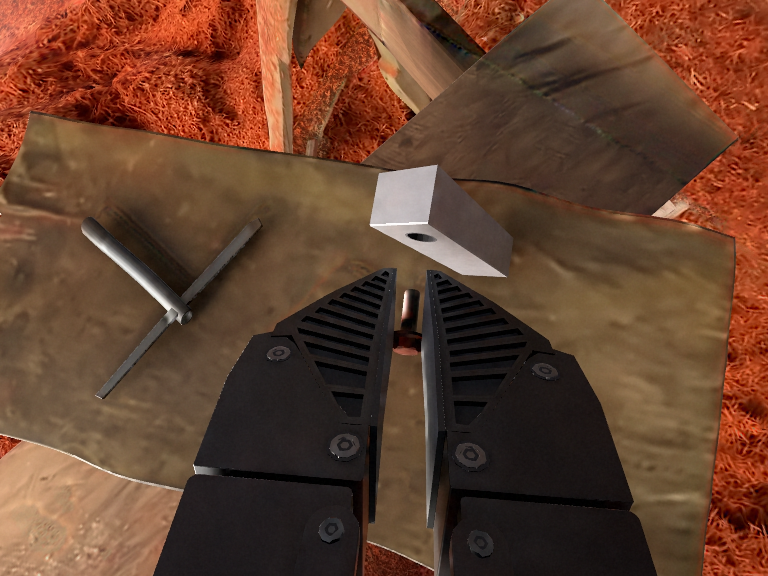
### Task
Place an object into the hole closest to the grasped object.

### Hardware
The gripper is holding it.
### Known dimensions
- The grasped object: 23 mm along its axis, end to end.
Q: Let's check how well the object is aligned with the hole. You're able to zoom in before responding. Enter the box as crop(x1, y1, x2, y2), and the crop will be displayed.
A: crop(340, 170, 550, 380)
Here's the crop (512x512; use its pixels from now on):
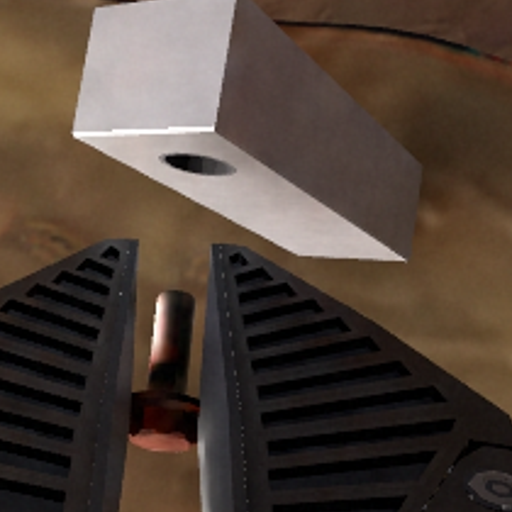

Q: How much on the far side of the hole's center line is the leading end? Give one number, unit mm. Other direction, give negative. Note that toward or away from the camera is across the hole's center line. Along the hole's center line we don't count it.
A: 8

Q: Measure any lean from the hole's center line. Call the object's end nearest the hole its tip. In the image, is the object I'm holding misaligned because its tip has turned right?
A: No

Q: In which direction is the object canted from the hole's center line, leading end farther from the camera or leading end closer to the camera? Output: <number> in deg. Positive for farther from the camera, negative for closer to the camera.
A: 19

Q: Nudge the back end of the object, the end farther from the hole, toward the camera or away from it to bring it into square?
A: Away from it

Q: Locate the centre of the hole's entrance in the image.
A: [197, 164]

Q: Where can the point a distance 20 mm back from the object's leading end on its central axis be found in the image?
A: [166, 426]

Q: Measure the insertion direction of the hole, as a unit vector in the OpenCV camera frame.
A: [0.17, -0.98, 0.11]

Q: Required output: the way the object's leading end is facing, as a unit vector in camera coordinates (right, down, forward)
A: [0.11, -0.89, 0.43]

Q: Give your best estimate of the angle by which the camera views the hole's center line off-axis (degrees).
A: 75 degrees

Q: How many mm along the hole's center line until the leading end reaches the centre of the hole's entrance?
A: 18 mm

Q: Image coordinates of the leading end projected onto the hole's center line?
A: [177, 289]

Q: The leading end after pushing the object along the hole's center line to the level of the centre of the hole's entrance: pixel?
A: [196, 179]

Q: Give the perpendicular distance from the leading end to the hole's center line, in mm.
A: 8 mm
